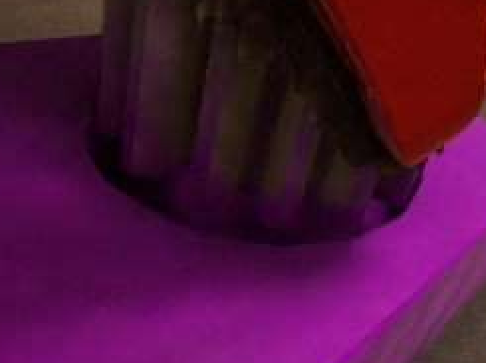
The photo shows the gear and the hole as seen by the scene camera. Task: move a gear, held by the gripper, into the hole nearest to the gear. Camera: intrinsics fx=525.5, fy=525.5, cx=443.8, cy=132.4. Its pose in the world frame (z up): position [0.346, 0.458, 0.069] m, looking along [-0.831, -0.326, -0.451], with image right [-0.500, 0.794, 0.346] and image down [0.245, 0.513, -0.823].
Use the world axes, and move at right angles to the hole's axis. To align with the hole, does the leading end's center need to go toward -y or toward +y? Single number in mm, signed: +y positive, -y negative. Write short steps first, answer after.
Move to the right ≈ -0.6 mm, along [-0.66, 0.75, 0.00]
Move away from the viewer ≈ 2.1 mm, along [-0.75, -0.66, 0.00]
y: -0.6 × 0.75 + 2.1 × -0.66 = -1.8 mm
So: -1.8
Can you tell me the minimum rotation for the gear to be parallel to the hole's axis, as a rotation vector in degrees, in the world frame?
[0, 0, 0]
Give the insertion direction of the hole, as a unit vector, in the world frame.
[0.00, 0.00, -1.00]
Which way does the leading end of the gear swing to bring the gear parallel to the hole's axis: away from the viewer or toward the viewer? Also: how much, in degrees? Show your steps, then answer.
If it were straight, the gear would be seen about 58° from end-on
It's seen about 58° from end-on
Its back end leans 58 - 58 = 0°
So: 0°
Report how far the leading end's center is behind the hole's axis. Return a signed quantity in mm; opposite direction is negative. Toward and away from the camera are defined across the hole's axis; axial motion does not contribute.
-2.1
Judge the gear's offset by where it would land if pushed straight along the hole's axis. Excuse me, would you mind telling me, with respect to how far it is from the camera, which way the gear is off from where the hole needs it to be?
Too near the camera
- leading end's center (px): (277, 125)
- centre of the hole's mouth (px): (272, 131)
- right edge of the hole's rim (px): (421, 164)
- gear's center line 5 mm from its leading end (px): (285, 95)
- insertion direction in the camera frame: [-0.35, 0.82, 0.45]
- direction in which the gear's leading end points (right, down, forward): [-0.35, 0.82, 0.45]
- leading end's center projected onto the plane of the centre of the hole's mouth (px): (274, 140)
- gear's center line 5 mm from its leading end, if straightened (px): (285, 95)
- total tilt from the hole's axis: 0°
